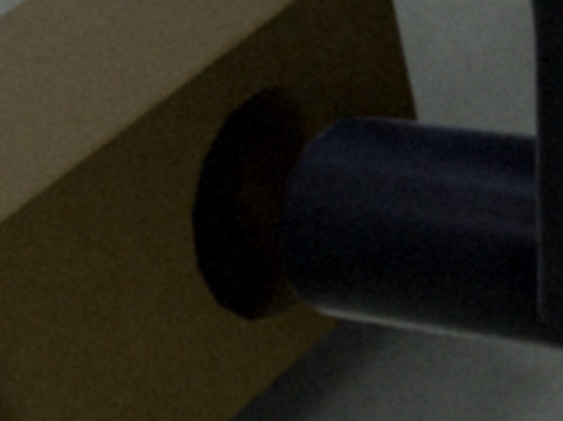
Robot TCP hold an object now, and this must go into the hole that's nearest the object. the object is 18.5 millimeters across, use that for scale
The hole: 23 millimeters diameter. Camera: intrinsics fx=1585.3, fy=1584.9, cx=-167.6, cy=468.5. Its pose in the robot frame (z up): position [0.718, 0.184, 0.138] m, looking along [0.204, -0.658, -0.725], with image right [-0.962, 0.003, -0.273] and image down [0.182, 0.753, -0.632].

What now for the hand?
It's lined up and straight, so push it straight in.
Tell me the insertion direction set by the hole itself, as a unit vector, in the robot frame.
[0.67, -0.69, -0.27]
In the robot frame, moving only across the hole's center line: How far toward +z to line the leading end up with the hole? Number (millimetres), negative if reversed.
0.0
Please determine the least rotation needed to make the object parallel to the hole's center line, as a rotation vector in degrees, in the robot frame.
[0, 0, 1]
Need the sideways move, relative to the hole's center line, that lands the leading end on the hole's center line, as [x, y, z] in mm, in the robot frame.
[-0.2, -0.2, 0.0]
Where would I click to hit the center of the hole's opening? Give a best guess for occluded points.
(273, 204)
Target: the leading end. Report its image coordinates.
(341, 215)
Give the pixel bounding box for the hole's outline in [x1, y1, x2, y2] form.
[193, 86, 347, 318]
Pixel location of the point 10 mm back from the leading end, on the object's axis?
(434, 228)
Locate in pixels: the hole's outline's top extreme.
(294, 85)
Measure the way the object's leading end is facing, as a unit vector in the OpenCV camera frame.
[-0.57, -0.24, 0.79]
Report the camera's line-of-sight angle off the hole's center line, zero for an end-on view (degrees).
51
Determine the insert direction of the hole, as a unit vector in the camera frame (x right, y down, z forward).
[-0.57, -0.23, 0.79]
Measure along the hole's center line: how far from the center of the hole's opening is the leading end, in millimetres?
8.3 mm
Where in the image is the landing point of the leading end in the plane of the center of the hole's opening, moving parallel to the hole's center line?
(271, 206)
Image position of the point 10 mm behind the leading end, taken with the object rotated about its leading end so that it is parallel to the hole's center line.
(434, 227)
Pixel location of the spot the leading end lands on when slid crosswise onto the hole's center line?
(343, 213)
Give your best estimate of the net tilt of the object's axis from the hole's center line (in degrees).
1
